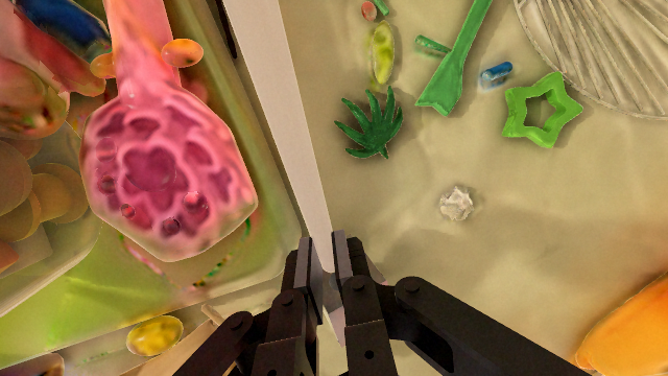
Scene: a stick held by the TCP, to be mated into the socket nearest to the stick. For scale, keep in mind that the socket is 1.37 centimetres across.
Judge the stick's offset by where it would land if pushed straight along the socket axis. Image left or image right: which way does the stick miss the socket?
Image left

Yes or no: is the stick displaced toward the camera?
Yes

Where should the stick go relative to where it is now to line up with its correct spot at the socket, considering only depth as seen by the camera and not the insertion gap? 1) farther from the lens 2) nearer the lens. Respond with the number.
1

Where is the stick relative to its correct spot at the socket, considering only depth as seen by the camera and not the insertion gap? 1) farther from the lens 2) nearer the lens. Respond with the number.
2

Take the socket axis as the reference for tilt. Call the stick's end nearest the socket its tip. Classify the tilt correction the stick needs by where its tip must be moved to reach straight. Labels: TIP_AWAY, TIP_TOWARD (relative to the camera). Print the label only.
TIP_AWAY

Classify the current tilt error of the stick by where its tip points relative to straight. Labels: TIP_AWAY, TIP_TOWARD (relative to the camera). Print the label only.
TIP_TOWARD

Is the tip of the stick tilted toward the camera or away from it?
toward
